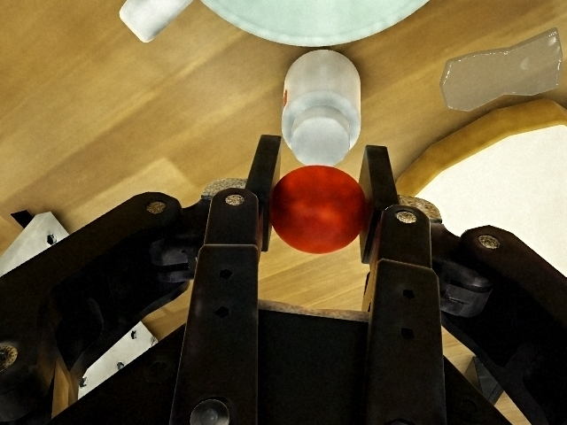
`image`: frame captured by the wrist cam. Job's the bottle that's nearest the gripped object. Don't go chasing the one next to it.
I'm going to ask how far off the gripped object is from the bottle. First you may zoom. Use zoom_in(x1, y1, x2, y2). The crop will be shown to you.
zoom_in(250, 70, 440, 260)
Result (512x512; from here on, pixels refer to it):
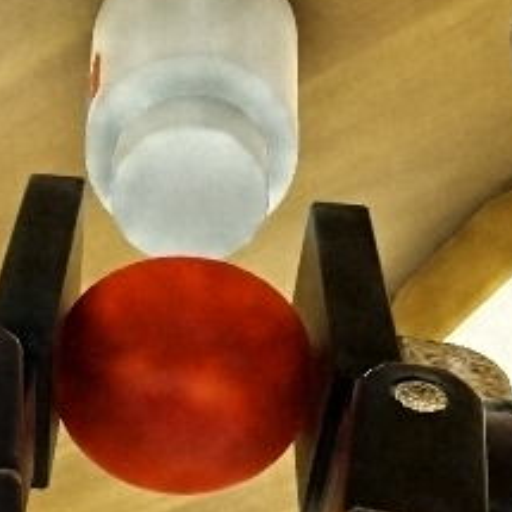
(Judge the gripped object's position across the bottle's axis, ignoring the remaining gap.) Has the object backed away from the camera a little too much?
Yes
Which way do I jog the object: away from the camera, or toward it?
toward
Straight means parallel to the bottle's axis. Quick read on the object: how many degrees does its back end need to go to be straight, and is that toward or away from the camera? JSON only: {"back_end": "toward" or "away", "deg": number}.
{"back_end": "away", "deg": 3}
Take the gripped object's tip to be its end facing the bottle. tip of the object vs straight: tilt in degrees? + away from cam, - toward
+3°
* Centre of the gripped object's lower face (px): [182, 363]
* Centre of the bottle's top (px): [188, 200]
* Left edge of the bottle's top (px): [107, 199]
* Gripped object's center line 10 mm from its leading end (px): [179, 417]
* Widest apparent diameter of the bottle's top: 163 px
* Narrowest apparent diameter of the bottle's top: 140 px
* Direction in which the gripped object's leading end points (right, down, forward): [0.10, -0.61, 0.79]
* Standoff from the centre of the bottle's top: 31.7 mm
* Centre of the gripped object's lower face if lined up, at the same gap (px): [183, 345]
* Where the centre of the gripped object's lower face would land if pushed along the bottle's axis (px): [187, 217]
